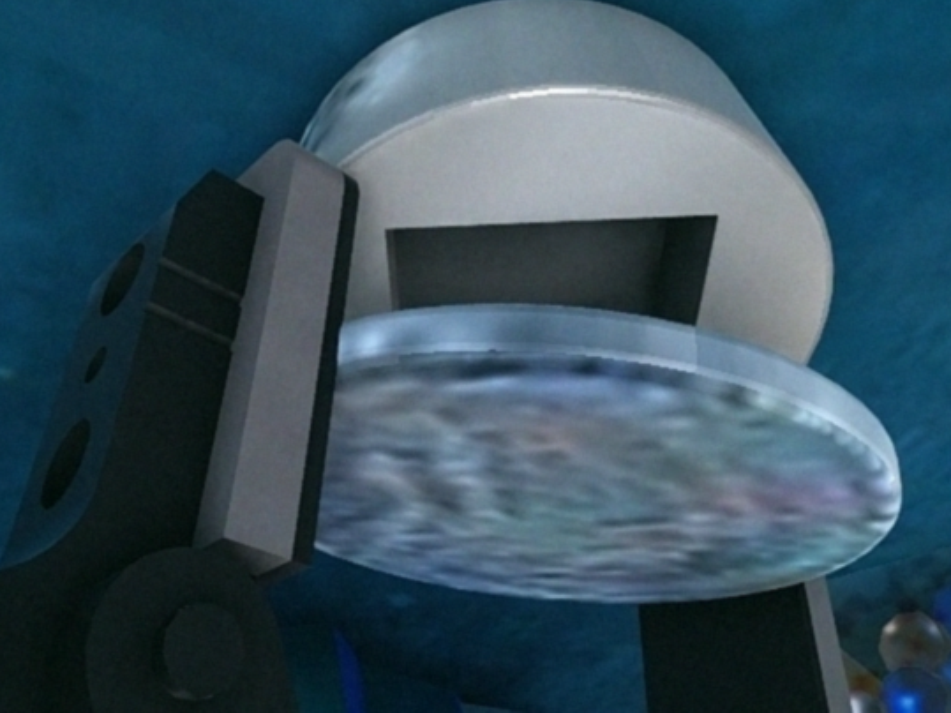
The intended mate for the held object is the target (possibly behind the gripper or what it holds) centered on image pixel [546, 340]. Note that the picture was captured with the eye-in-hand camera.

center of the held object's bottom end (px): (547, 468)
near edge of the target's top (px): (510, 90)
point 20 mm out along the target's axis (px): (572, 497)
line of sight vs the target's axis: 46 degrees
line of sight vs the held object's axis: 68 degrees
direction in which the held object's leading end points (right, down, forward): [0.10, -0.84, 0.53]
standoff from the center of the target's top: 12 mm
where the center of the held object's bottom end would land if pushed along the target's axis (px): (534, 378)
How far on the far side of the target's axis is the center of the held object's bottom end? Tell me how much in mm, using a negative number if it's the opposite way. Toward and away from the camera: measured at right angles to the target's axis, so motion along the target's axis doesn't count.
6
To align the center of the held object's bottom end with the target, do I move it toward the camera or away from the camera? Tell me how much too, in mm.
6 mm toward
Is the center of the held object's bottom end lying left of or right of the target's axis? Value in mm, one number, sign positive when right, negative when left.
-2
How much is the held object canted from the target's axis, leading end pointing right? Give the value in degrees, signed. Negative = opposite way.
12
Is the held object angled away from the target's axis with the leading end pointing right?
yes
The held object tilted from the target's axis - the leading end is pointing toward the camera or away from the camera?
toward
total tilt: 19 degrees
